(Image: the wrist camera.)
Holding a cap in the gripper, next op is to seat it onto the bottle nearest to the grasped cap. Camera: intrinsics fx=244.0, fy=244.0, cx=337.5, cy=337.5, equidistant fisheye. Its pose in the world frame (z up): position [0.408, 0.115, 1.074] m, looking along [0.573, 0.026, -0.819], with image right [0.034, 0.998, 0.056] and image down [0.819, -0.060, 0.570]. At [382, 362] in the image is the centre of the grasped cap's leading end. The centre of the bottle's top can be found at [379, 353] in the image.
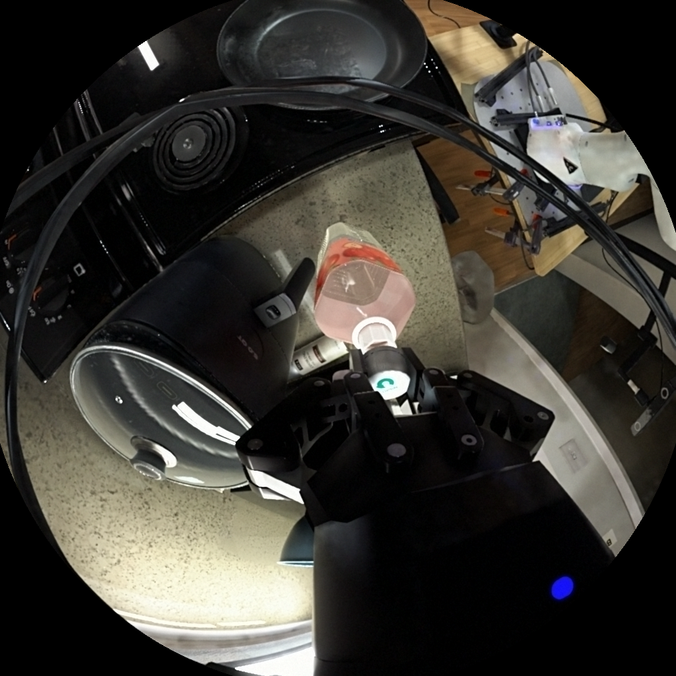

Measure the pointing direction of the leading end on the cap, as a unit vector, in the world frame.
[-0.09, 0.05, -0.99]
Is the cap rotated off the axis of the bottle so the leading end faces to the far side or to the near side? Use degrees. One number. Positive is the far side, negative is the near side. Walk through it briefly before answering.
Leading end at [382, 362]
20 mm back along its center line: [386, 385]
If it were straight, that would be at [388, 383]
The difference has a component of 1.7 px to the far side
At about 1.07 px/mm, that's 1.7 / 1.07 = 1.6 mm
Its rear end leans asin(1.6 / 20) = 5° that way, so its leading end points to the near side
So: -5
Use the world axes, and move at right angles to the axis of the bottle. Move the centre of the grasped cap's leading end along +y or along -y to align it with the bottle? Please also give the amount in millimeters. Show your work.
Move right ≈ 0.0 mm, along [-0.29, 0.96, 0.00]
Move to the far side ≈ -4.7 mm, along [0.96, 0.29, 0.00]
y: 0.0 × 0.96 + -4.7 × 0.29 = -1.4 mm
So: -y, 1.4 mm
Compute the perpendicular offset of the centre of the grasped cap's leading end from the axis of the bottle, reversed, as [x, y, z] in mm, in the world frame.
[-4.5, -1.4, 0.0]
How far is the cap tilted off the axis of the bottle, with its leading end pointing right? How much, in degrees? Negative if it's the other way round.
4
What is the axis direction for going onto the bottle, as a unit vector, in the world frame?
[0.00, 0.00, -1.00]
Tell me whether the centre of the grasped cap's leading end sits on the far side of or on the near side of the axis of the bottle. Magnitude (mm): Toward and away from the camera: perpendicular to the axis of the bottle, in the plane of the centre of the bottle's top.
far side, 4.7 mm
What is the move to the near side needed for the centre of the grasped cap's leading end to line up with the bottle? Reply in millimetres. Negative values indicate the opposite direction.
4.7
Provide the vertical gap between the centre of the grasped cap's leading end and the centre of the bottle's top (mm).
3.8 mm
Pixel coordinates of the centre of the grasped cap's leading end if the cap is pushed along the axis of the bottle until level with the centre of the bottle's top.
[380, 358]
